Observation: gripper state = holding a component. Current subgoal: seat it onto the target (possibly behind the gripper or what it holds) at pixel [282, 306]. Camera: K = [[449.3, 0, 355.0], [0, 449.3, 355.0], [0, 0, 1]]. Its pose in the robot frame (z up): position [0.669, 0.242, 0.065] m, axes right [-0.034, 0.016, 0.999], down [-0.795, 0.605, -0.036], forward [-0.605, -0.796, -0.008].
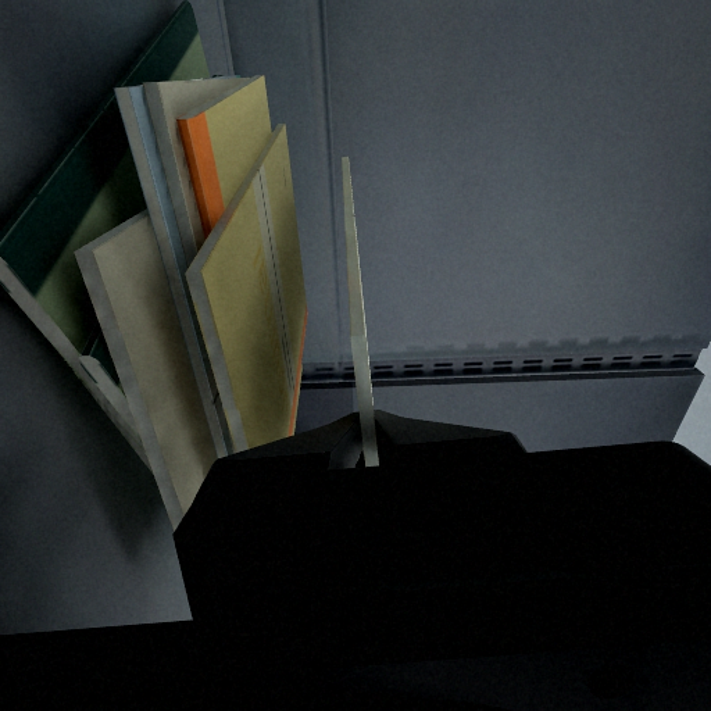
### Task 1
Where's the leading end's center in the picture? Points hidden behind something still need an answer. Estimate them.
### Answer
(357, 335)
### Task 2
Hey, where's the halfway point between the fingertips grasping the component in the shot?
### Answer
(368, 430)
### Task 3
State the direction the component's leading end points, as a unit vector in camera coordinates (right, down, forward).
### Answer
[-1.00, 0.09, 0.03]
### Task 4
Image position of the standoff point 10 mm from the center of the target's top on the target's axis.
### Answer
(308, 305)
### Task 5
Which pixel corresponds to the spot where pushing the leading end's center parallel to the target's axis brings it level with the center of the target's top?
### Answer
(287, 338)
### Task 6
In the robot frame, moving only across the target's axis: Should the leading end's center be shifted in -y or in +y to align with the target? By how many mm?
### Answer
+y, 1 mm
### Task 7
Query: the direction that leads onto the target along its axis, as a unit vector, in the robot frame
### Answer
[0.00, 0.00, -1.00]
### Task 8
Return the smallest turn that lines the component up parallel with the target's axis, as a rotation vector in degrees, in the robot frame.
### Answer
[-1, -3, 0]
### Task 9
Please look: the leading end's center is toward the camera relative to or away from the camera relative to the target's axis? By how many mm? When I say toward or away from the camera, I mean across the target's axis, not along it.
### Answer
Can't tell exactly from this view: probably between 7 mm away and 21 mm away. I'd look again from closer, or from another side.
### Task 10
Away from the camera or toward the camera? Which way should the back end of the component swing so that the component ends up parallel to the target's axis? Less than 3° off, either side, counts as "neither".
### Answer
neither
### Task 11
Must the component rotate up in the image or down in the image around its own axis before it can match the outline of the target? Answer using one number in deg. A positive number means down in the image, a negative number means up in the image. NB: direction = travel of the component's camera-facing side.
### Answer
-0.4
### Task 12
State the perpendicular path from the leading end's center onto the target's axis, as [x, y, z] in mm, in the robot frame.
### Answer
[15.9, 0.7, 0.0]
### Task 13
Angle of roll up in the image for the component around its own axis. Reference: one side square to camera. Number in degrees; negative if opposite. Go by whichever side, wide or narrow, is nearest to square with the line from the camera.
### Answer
-35.2
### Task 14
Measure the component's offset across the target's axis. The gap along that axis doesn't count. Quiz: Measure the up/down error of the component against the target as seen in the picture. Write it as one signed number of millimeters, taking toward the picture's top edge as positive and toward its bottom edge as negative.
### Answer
-13 mm
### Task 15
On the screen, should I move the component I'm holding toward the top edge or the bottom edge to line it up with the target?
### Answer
top
